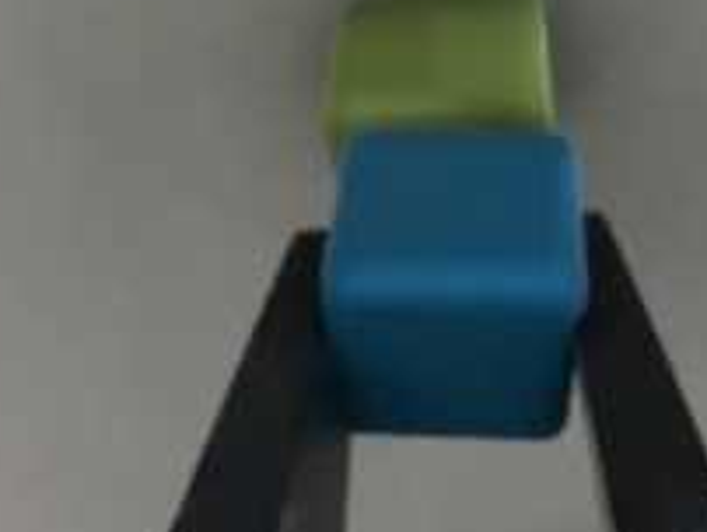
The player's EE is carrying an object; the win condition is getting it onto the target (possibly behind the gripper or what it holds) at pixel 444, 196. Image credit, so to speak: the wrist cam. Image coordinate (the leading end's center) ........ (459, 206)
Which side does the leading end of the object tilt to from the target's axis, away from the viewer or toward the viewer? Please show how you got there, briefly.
Leading end at (459, 206)
20 mm back along its center line: (453, 328)
If it were straight, that would be at (454, 338)
The difference has a component of 9.5 px toward the viewer
At about 5.62 px/mm, that's 9.5 / 5.62 = 1.7 mm
Its back end leans asin(1.7 / 20) = 5° that way, so its leading end points away from the viewer
Answer: away
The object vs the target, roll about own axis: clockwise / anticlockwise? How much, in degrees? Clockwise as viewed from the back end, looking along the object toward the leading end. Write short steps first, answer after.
Across its leading end, its midline runs from (353, 203) to (565, 210)
Matched to the target, that would run from (355, 215) to (565, 198)
So it's rolled about 8° clockwise
Answer: clockwise, 8 deg
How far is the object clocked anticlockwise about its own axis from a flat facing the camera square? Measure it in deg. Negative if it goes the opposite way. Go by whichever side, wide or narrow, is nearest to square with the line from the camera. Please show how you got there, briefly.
Across its leading end, its midline runs from (353, 203) to (565, 210)
Square to the camera, that would run from (353, 202) to (565, 211)
So it's rolled about 1° anticlockwise
Answer: 1
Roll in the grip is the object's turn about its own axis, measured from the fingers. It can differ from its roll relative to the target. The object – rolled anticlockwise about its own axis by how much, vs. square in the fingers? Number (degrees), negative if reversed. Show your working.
Across its leading end, its midline runs from (353, 203) to (565, 210)
Square in the fingers, that would run from (355, 214) to (565, 199)
So it's rolled about 7° clockwise
Answer: -7
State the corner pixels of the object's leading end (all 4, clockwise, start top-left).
(347, 120), (573, 126), (557, 283), (358, 277)
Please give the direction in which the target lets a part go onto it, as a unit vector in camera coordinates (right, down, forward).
[0.07, -0.76, 0.65]
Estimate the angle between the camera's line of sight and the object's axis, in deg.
41 deg
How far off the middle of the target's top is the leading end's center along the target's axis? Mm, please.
1.2 mm
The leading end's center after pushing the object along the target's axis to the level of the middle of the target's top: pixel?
(459, 199)
